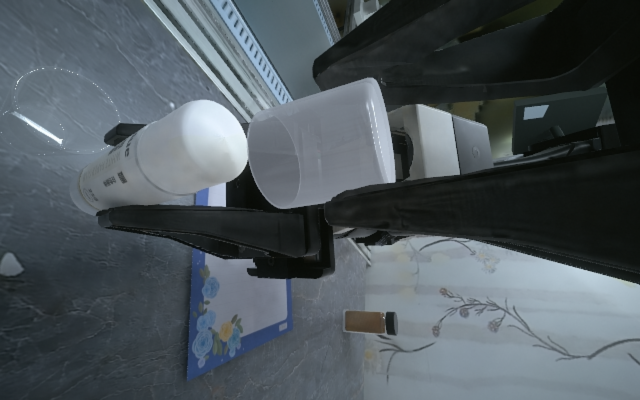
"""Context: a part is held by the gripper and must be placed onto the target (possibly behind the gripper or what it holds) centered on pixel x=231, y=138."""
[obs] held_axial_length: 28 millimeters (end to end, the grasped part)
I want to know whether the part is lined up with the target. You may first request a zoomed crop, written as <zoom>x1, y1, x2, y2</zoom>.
<zoom>160, 0, 450, 290</zoom>
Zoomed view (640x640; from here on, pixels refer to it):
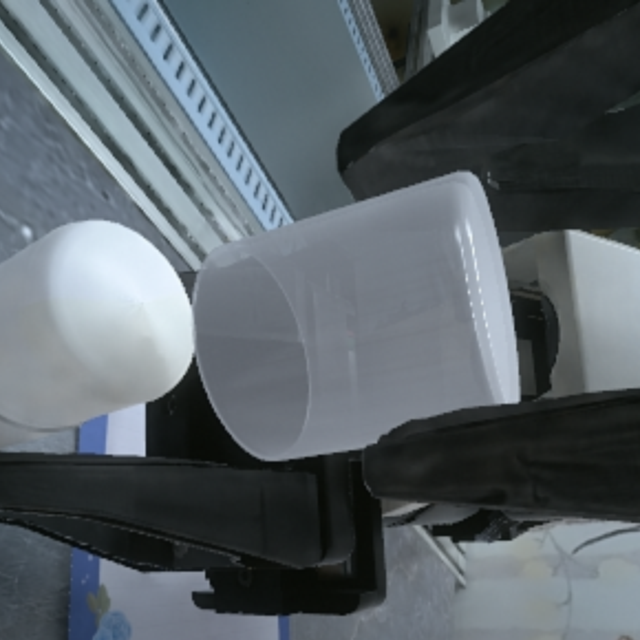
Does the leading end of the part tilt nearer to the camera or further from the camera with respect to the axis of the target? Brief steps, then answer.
If it were straight, the part would be seen about 59° from end-on
It's seen about 60° from end-on
Its tail end leans 60 - 59 = 1° further from the camera, so its leading end points nearer to the camera
So: Nearer
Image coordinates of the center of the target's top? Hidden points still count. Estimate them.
[158, 306]
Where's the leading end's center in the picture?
[260, 354]
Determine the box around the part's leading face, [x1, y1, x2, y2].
[190, 244, 310, 460]
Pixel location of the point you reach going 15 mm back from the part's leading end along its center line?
[378, 327]
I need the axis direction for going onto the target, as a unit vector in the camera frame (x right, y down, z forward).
[-0.91, 0.13, 0.41]
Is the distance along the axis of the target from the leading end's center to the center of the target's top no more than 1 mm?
No
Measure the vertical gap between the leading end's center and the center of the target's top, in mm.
13.8
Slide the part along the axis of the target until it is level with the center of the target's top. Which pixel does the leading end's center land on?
[169, 374]
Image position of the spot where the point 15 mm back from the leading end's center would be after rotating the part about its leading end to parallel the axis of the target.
[377, 328]
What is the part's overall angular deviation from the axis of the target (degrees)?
2
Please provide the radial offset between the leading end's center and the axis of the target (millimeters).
8.7
